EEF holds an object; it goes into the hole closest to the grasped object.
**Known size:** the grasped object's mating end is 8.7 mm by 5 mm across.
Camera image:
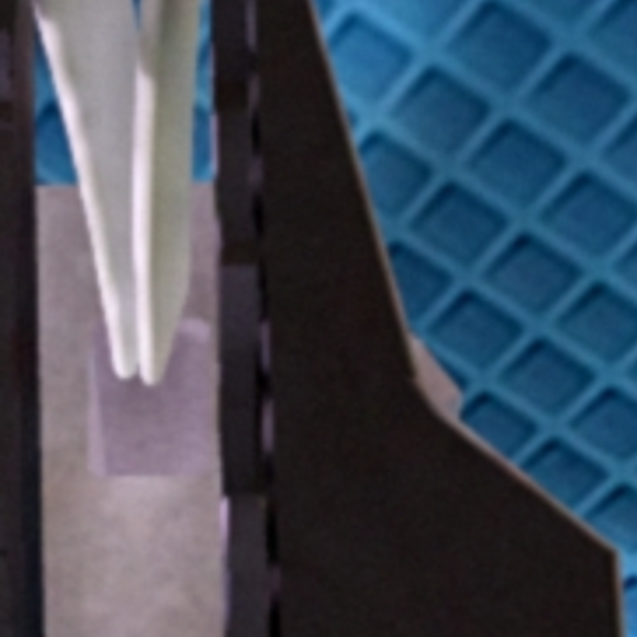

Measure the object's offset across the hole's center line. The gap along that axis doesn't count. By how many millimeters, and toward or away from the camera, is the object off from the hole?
3.2 mm away from the camera.
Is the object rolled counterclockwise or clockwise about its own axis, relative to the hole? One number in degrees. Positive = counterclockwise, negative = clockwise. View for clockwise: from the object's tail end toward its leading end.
-15.3
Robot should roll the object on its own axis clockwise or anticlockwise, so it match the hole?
anticlockwise
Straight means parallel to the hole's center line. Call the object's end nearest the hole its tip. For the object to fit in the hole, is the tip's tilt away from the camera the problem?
Yes
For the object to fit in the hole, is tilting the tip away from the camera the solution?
No
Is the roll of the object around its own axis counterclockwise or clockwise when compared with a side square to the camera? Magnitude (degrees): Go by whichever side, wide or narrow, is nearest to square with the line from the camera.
Clockwise, 18.3 degrees
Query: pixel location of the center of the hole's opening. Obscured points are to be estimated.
[149, 395]
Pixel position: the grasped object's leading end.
[152, 327]
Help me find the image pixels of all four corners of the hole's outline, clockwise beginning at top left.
[90, 320], [209, 318], [212, 474], [87, 477]
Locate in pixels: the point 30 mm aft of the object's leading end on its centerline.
[133, 32]
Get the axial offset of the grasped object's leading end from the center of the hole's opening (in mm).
2.7 mm
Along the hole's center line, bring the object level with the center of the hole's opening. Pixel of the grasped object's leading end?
[153, 350]
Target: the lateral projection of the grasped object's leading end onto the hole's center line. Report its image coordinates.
[148, 372]
